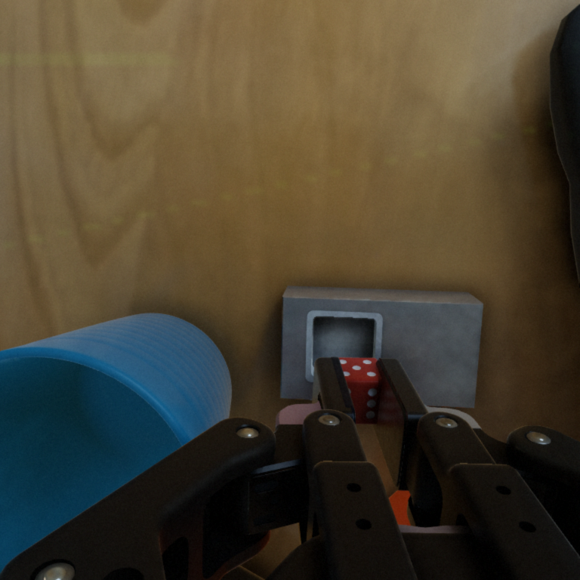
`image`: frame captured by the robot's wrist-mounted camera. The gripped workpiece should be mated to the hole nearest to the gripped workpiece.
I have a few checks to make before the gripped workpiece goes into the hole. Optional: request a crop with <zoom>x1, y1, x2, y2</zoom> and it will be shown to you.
<zoom>250, 290, 430, 470</zoom>
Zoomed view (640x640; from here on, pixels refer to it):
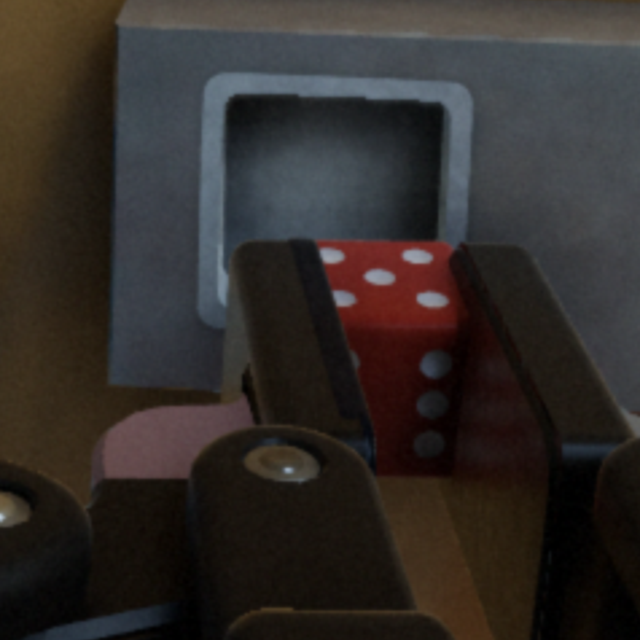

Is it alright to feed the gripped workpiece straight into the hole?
No. Swing the gripped workpiece's back end 5° left and 10° to the near side, pivoting on its leading end. Shift the gripped workpiece 7 mm to the near side. Then slide it straight in.

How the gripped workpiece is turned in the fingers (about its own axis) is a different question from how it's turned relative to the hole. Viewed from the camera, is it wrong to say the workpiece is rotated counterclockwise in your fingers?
No

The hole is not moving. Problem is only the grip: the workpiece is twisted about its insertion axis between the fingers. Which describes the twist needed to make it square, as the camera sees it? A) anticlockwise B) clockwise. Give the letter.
B

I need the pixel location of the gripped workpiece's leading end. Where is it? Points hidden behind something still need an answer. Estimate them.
(361, 312)

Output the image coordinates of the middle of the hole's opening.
(332, 207)

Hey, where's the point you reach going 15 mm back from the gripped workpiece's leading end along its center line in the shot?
(385, 401)

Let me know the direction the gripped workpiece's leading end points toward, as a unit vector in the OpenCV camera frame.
[-0.03, -0.34, 0.94]

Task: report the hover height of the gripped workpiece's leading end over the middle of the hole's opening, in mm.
10 mm

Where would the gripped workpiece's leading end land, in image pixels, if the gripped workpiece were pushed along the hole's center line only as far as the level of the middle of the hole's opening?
(358, 276)
